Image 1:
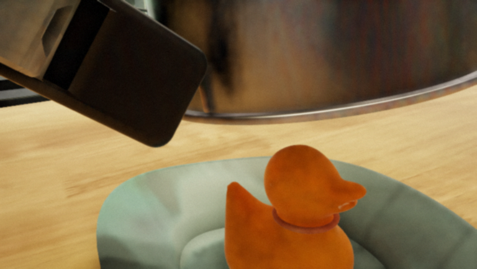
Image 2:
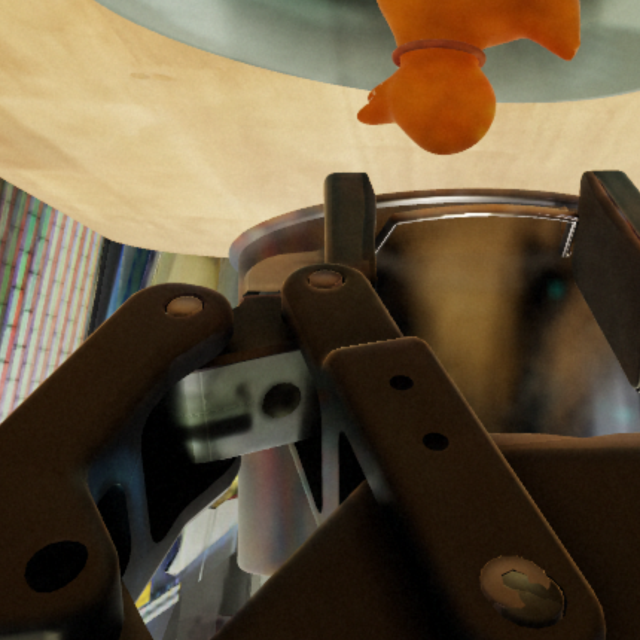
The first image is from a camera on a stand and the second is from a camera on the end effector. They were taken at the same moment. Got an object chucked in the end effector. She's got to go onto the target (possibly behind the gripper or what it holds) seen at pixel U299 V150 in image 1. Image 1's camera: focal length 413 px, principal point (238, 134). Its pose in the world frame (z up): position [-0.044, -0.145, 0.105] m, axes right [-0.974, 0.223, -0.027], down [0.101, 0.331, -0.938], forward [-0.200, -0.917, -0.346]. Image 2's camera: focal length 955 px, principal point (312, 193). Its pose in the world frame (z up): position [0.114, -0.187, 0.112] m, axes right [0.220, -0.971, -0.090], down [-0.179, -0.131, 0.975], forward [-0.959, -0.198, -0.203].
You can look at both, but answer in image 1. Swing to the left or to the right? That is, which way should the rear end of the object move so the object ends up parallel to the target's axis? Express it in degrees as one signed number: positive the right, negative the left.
9

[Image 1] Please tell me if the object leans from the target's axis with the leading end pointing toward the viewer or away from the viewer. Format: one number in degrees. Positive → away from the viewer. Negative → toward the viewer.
-1

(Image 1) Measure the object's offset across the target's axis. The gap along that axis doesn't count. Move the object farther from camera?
No

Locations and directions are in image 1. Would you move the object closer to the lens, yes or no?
Yes
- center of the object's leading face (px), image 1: (317, 75)
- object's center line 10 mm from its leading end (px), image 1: (313, 42)
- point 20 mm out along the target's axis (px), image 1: (301, 88)
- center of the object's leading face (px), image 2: (435, 250)
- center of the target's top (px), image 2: (442, 148)
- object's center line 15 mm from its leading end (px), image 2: (439, 314)
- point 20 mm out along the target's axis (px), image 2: (436, 233)
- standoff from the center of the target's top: 23.0 mm
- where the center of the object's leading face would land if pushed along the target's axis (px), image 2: (441, 154)
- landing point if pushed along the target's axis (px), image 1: (314, 146)

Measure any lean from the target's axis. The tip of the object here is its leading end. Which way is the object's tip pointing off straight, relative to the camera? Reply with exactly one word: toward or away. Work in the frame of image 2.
away

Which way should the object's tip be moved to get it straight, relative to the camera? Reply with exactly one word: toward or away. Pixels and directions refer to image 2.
toward

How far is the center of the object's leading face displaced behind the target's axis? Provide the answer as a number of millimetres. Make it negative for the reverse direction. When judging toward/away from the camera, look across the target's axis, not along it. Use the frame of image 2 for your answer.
6.2

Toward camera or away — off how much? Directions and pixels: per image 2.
6.2 mm away from the camera.
